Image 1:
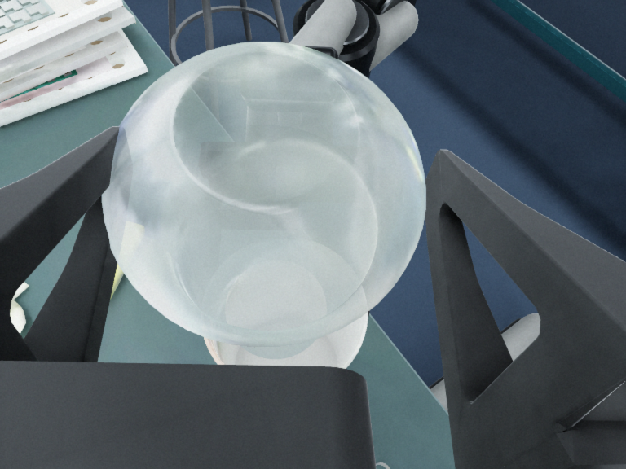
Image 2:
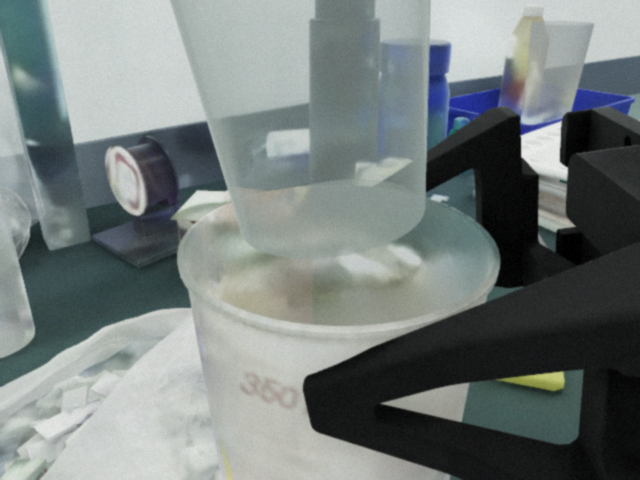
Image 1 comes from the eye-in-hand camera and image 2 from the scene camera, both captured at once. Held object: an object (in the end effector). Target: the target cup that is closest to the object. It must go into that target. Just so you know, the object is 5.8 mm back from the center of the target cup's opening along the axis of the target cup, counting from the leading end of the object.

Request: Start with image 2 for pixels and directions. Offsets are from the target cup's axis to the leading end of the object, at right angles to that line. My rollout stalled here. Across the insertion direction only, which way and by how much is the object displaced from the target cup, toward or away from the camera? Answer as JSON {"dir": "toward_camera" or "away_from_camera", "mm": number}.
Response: {"dir": "away_from_camera", "mm": 4}
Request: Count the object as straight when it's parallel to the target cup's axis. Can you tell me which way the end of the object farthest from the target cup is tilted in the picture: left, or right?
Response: Left
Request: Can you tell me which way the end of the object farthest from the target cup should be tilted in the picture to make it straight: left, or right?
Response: Right
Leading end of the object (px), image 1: [276, 307]
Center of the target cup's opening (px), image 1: [284, 308]
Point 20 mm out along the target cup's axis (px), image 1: [284, 293]
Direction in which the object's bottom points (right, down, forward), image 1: [-0.05, 0.38, 0.92]
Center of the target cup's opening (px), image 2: [337, 238]
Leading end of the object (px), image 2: [331, 213]
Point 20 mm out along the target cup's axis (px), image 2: [338, 170]
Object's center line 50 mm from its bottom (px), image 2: [305, 24]
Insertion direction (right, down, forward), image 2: [0.01, 0.89, 0.45]
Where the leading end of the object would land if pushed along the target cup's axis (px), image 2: [331, 231]
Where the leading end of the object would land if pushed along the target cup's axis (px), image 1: [276, 311]
